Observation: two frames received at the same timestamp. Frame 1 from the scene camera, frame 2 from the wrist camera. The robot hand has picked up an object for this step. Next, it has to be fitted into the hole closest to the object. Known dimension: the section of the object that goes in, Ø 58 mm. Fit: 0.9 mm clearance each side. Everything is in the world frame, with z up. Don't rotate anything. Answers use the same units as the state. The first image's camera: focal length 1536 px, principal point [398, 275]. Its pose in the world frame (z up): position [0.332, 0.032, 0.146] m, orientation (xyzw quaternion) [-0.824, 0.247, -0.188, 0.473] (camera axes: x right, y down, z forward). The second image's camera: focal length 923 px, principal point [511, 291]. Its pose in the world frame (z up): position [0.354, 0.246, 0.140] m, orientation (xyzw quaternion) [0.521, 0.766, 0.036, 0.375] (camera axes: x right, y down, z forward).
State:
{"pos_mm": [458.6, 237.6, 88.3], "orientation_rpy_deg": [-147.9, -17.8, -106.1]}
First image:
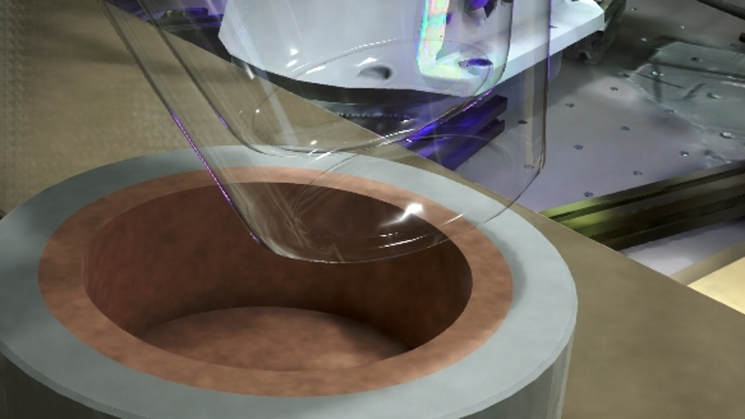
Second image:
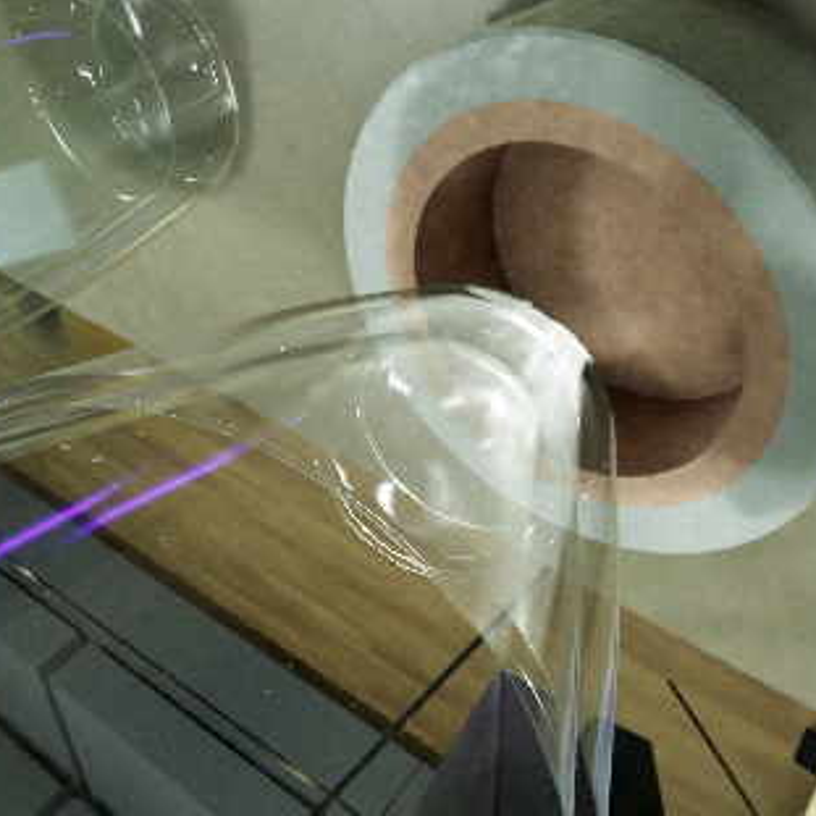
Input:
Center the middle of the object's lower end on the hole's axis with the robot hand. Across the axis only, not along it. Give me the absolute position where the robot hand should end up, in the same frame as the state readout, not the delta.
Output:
[441.5, 243.6, 88.3]
